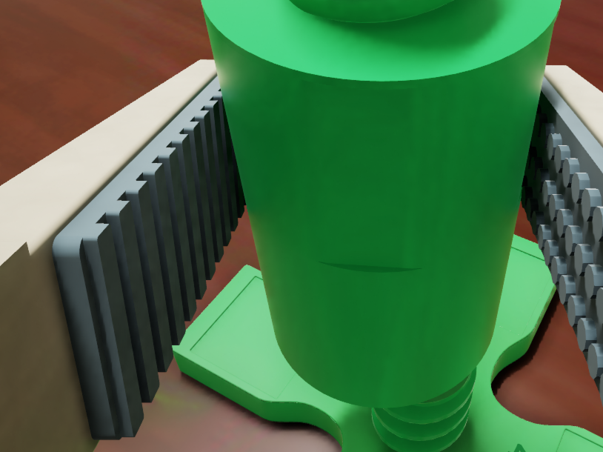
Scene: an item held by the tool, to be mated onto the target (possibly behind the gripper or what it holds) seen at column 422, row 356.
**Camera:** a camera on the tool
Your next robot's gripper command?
Shift the item 8.1 mm right and 3.5 mm away from the camera. Then guide it straight on.
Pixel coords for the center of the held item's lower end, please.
[384, 303]
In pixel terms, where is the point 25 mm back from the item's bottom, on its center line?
[384, 214]
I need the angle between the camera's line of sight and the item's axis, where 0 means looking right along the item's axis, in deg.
35
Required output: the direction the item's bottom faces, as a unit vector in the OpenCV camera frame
[-0.02, 0.71, 0.71]
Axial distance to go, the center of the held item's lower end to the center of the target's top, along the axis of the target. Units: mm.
24.5 mm
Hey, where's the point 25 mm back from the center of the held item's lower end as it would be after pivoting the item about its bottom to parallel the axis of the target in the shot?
[385, 214]
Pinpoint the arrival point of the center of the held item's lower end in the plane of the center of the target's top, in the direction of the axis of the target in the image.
[384, 369]
